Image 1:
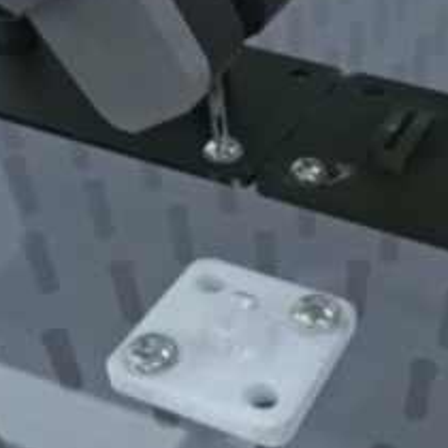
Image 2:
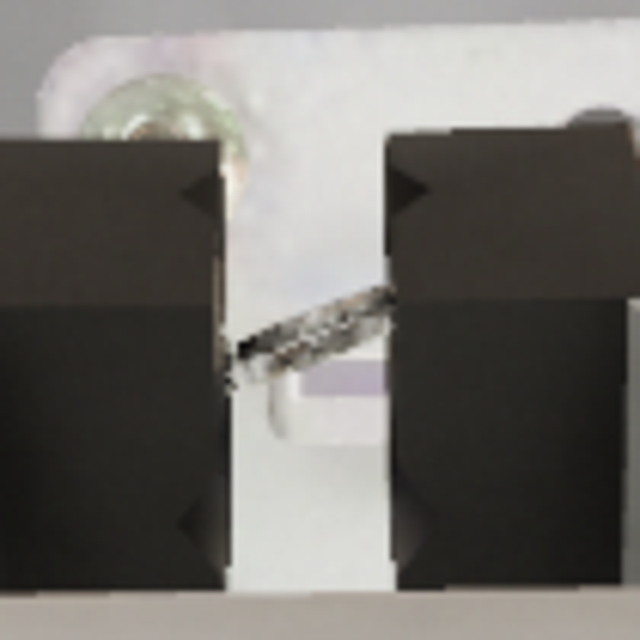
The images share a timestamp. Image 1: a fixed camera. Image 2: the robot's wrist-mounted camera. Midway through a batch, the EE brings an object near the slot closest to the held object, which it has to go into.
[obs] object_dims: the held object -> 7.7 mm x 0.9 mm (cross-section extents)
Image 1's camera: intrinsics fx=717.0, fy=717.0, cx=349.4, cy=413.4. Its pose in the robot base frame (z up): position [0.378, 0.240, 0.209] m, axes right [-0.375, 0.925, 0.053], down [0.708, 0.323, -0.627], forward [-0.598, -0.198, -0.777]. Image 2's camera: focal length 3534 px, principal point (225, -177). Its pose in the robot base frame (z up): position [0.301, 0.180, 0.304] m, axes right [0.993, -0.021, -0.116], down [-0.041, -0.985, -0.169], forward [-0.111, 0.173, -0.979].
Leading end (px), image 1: (223, 155)
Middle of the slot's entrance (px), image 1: (235, 312)
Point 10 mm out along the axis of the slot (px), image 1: (231, 274)
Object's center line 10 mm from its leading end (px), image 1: (216, 98)
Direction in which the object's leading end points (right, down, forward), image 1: [-0.03, 0.56, 0.83]
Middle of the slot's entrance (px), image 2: (378, 377)
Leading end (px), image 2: (310, 356)
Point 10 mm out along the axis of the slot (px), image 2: (363, 374)
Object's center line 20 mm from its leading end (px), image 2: (309, 338)
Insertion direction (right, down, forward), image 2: [0.12, 0.17, 0.98]
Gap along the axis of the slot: 34.8 mm
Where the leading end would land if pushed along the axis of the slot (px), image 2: (369, 370)
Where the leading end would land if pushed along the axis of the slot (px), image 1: (238, 312)

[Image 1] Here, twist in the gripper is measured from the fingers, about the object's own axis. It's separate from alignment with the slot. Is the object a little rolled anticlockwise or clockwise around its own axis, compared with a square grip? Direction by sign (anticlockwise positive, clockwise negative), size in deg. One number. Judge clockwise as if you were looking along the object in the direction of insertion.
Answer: 20

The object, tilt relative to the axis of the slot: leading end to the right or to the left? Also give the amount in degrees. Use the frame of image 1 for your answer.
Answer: Right, 2 degrees

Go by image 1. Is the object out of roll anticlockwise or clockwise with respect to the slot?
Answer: Anticlockwise

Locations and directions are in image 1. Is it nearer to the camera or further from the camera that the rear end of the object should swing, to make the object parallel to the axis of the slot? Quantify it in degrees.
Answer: Further, 5 degrees
